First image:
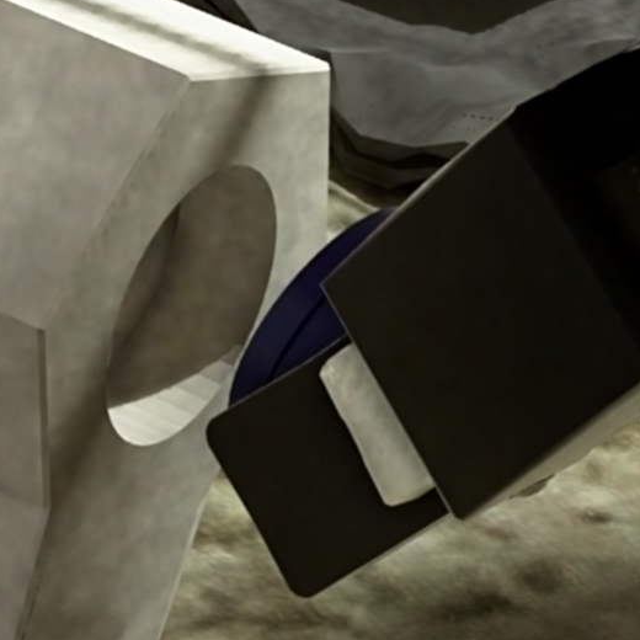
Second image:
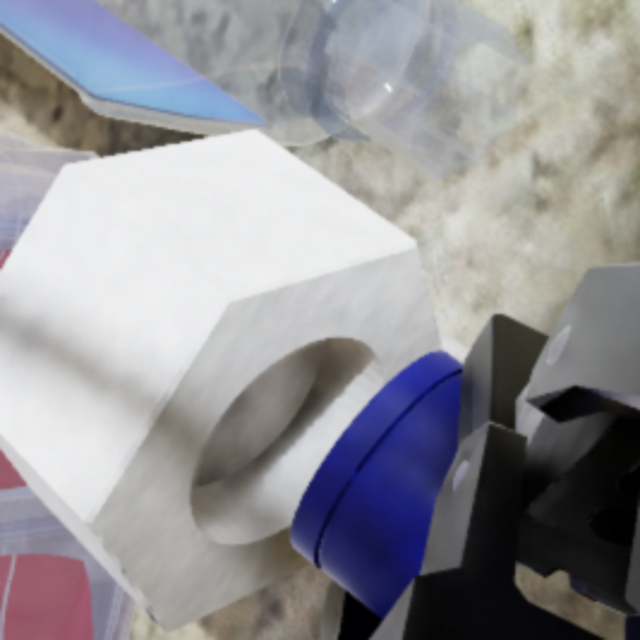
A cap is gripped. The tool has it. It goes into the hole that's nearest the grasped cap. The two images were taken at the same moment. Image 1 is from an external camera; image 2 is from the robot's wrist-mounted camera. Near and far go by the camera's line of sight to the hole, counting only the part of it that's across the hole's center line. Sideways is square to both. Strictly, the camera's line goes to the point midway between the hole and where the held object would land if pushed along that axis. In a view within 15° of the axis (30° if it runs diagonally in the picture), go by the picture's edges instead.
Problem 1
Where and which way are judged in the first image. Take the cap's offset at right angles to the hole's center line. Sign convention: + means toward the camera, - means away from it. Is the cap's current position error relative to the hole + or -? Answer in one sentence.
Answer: The error is -.

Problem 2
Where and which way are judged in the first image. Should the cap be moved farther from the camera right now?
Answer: No

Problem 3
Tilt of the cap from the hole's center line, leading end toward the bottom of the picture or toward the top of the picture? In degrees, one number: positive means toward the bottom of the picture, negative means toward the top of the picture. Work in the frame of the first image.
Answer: -14

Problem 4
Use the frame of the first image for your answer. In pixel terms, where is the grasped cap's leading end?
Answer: [326, 322]

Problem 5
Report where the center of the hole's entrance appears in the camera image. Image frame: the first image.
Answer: [193, 305]

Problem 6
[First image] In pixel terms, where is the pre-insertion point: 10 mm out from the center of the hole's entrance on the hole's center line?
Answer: [267, 338]

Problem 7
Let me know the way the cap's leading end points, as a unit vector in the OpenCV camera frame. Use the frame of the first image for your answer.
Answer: [-0.72, -0.56, 0.41]

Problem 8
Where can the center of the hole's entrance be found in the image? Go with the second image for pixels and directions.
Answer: [291, 442]

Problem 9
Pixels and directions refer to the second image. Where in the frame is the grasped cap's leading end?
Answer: [373, 451]

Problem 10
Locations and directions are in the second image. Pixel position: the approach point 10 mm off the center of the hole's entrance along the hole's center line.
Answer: [339, 485]

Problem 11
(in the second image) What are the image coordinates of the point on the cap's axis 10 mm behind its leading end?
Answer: [433, 498]

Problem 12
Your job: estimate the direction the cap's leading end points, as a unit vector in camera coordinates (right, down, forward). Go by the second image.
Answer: [-0.77, -0.56, 0.30]

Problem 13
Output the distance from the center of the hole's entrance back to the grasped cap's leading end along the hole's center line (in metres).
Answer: 0.013

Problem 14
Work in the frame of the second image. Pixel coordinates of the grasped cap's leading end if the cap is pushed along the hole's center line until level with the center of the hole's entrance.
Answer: [309, 396]

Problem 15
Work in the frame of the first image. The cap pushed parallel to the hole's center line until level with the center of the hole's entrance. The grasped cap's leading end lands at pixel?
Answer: [230, 280]
